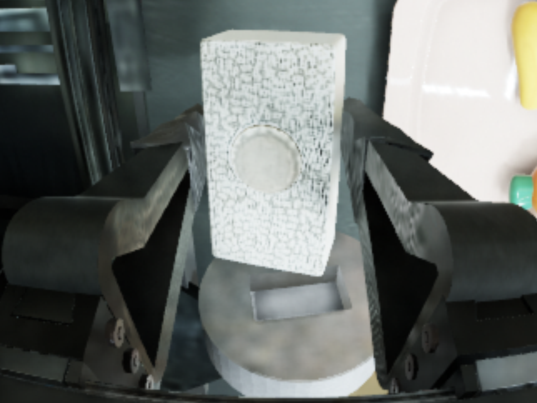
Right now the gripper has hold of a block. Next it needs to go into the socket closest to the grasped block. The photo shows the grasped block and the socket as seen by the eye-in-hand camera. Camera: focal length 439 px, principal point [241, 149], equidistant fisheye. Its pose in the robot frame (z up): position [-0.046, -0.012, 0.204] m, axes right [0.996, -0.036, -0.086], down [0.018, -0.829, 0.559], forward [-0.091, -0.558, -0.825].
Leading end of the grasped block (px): [274, 249]
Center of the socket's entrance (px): [299, 292]
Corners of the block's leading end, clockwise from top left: [234, 224], [333, 241], [322, 278], [211, 257]
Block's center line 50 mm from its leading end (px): [276, 102]
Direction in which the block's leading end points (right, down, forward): [0.02, 0.92, 0.39]
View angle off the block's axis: 54 deg
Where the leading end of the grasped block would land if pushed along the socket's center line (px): [272, 316]
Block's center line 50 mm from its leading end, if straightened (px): [276, 117]
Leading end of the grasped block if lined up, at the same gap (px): [305, 223]
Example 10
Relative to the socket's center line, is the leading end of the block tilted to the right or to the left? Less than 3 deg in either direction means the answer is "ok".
ok
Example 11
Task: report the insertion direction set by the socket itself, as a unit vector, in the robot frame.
[0.00, -1.00, 0.00]
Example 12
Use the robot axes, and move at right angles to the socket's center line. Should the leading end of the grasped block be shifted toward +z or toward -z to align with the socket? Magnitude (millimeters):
-z, 12.9 mm
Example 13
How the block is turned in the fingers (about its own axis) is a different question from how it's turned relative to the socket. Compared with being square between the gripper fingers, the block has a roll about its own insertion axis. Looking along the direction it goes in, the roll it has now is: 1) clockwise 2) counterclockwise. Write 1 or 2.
1
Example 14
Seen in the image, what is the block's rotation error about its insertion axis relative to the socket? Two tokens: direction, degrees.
clockwise 25
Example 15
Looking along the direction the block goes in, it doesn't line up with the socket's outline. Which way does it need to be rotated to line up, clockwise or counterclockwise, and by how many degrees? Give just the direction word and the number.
counterclockwise 25
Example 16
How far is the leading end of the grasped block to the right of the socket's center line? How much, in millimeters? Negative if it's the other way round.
-10.0
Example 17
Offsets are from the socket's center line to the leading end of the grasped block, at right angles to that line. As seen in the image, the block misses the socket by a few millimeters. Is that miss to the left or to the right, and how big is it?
To the left, 10.0 mm
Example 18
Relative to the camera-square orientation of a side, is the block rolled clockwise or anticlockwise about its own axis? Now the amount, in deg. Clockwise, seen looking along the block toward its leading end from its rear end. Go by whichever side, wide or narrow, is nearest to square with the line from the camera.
Clockwise, 15 deg
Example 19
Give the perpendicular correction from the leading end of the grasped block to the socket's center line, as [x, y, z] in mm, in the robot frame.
[10.5, 0.0, -12.9]
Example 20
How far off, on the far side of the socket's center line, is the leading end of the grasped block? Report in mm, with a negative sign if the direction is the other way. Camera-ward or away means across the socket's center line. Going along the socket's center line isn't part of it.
-13.3
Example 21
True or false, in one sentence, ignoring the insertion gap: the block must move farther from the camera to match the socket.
True, it must move farther from the camera.
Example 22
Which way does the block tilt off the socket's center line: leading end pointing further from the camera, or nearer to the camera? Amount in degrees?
Nearer, 11 deg
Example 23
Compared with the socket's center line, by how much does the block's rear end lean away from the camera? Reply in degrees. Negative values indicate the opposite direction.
11
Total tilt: 11 deg
